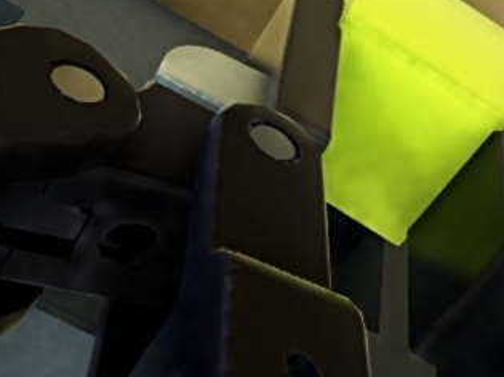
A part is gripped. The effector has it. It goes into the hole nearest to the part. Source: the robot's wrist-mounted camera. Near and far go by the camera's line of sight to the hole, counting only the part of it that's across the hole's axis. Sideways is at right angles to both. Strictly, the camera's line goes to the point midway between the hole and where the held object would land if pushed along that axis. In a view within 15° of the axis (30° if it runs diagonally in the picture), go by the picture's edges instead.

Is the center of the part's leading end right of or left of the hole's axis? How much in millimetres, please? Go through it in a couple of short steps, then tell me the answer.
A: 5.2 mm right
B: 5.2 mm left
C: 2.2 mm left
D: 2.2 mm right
Leading end at (340, 153), hole at (303, 224)
Gap along the axis ≈ 14.8 mm
Pushed straight in, it lands at (291, 216)
Its miss has a component of 14.0 px left
Scale that way ≈ 6.29 px/mm
Offset = 14.0 / 6.29 = 2.2 mm
So: C
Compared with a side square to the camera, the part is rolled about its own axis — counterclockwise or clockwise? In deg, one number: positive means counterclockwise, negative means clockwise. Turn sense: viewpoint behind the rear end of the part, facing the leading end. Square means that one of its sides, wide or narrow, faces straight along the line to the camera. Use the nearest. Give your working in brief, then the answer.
Across its leading end, its midline runs from (270, 108) to (409, 196)
Square to the camera, that would run from (275, 102) to (406, 204)
So it's rolled about 10° counterclockwise
So: 10
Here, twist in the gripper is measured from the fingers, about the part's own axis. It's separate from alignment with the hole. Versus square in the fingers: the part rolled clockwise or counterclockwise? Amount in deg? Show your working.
Across its leading end, its midline runs from (270, 108) to (409, 196)
Square in the fingers, that would run from (267, 114) to (410, 190)
So it's rolled about 7° clockwise
So: 7 deg clockwise
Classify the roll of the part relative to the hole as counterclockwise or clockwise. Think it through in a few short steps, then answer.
Across its leading end, its midline runs from (270, 108) to (409, 196)
Matched to the hole, that would run from (268, 113) to (410, 191)
So it's rolled about 6° clockwise
So: clockwise
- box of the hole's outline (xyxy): [200, 127, 386, 335]
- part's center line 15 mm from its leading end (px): (394, 84)
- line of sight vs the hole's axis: 54 deg
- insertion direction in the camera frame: [-0.52, 0.71, 0.47]
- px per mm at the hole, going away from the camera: 3.7
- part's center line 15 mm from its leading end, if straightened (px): (395, 82)
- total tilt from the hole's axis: 2 deg
